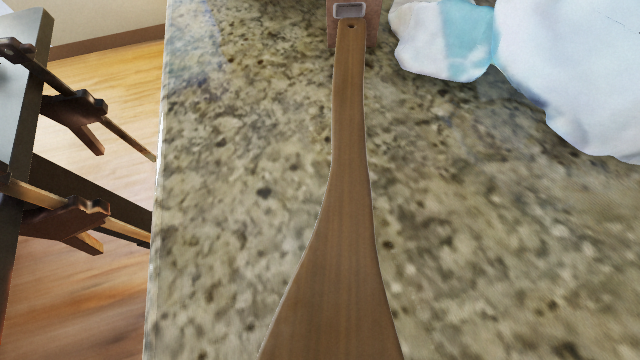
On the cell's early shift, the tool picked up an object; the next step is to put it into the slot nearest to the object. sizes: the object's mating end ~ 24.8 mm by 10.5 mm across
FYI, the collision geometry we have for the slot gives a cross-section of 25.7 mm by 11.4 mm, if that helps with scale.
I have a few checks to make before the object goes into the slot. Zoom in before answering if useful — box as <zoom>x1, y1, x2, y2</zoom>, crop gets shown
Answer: <zoom>290, 0, 410, 120</zoom>
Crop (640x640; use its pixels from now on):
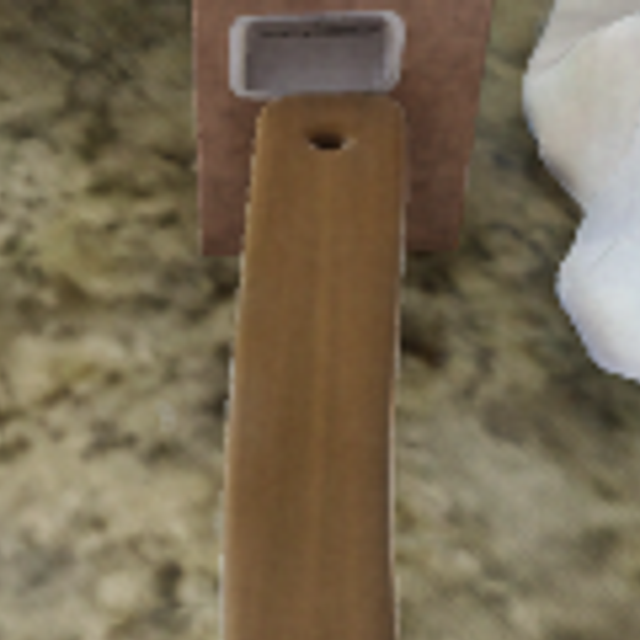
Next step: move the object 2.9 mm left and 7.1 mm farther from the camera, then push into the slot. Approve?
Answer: Not yet. That move goes the wrong way. Tilt the object's back end 6° farther from the camera, pivoting on its leading end. Shift the object 2.9 mm left and 7.1 mm closer to the camera. Then push it straight in.
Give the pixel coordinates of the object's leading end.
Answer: (330, 119)
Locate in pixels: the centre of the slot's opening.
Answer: (315, 56)
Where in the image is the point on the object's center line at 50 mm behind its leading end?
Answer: (325, 272)
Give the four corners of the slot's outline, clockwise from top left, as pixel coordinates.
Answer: (239, 21), (394, 15), (388, 90), (239, 94)
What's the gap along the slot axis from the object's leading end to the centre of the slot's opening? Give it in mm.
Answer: 6.0 mm
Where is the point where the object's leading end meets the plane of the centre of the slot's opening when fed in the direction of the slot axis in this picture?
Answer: (331, 99)
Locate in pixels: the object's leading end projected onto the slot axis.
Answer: (314, 76)
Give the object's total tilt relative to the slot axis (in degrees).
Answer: 6°
